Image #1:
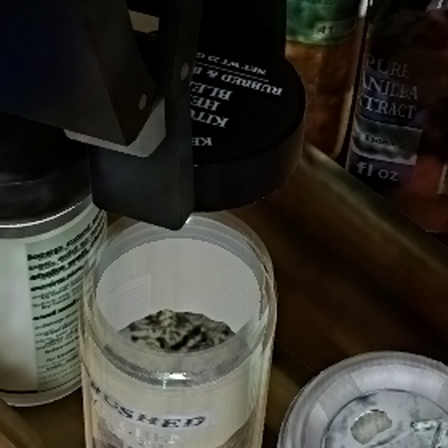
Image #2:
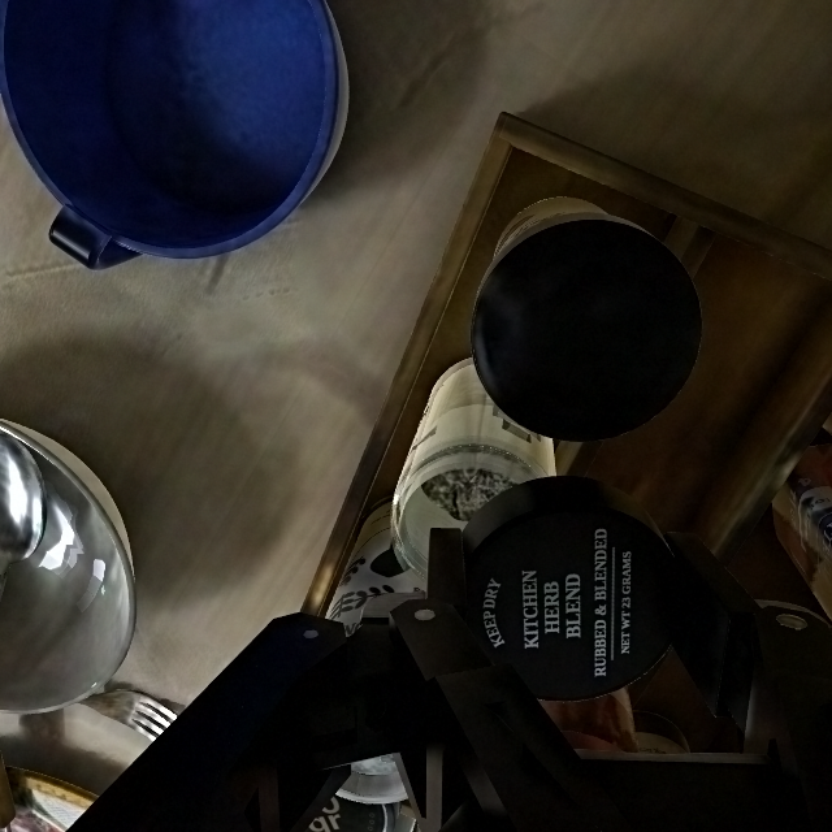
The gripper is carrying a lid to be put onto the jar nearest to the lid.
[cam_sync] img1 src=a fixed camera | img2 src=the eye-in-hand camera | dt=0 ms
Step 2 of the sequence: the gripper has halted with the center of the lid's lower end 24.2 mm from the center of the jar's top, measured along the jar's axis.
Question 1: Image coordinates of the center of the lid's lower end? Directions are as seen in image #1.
[196, 137]

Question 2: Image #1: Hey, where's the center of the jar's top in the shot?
[179, 276]

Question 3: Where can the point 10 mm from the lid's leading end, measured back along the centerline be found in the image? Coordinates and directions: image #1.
[198, 104]

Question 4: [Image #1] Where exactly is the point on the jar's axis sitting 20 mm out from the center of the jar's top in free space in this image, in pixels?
[180, 223]

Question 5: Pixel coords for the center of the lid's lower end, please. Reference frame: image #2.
[557, 573]

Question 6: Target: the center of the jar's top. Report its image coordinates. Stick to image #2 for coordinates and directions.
[471, 537]

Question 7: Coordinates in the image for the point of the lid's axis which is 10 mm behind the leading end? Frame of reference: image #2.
[565, 598]

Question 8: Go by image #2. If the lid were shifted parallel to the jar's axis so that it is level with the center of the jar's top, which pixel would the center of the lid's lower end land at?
[553, 522]

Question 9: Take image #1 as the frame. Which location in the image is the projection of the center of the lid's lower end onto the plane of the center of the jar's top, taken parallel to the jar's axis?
[193, 202]

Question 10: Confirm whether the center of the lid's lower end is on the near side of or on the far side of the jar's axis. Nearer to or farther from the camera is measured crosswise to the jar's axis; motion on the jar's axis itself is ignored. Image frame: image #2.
Near side

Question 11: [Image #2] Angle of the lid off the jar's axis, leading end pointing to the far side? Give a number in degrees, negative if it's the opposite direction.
2

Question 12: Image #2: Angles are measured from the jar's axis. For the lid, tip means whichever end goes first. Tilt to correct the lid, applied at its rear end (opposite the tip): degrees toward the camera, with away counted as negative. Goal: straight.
-2°

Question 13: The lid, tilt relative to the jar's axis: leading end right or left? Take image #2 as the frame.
Left

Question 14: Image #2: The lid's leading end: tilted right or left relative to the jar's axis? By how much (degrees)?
Left, 7 degrees
